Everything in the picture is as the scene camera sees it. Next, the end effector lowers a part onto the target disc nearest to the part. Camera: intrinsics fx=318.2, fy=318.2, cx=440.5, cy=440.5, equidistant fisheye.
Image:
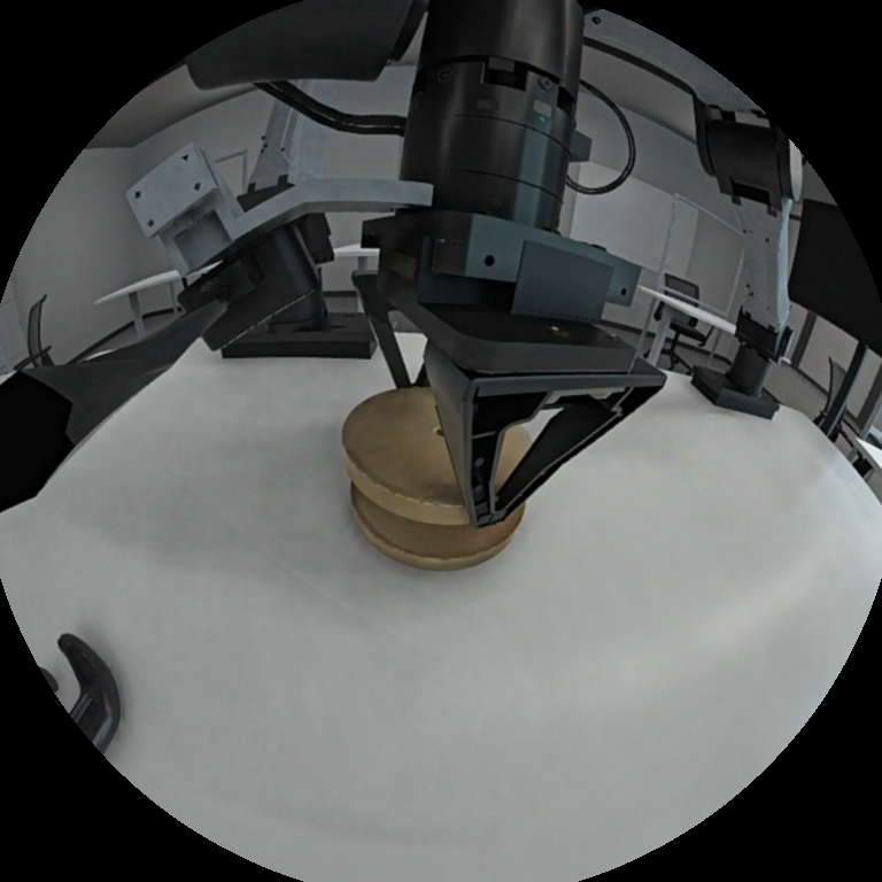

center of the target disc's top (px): (439, 482)
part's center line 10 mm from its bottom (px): (441, 433)
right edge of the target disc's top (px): (526, 490)
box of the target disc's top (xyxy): [349, 429, 526, 559]
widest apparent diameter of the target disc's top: 177 px
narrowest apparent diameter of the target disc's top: 129 px
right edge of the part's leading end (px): (528, 464)
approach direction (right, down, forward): [-0.08, 0.79, 0.61]
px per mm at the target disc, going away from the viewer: 1.4
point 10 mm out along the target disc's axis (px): (441, 467)
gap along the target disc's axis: 18 mm
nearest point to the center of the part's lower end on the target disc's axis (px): (442, 455)
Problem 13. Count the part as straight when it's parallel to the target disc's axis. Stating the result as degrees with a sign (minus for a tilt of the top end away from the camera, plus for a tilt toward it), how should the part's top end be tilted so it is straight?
+2°
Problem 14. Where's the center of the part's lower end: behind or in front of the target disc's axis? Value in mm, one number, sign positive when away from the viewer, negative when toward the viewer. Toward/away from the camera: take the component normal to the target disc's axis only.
+3
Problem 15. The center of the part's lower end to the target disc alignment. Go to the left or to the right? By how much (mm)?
right, 2 mm
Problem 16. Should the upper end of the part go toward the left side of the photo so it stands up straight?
Yes
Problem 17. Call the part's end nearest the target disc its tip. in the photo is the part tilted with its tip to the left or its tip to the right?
left
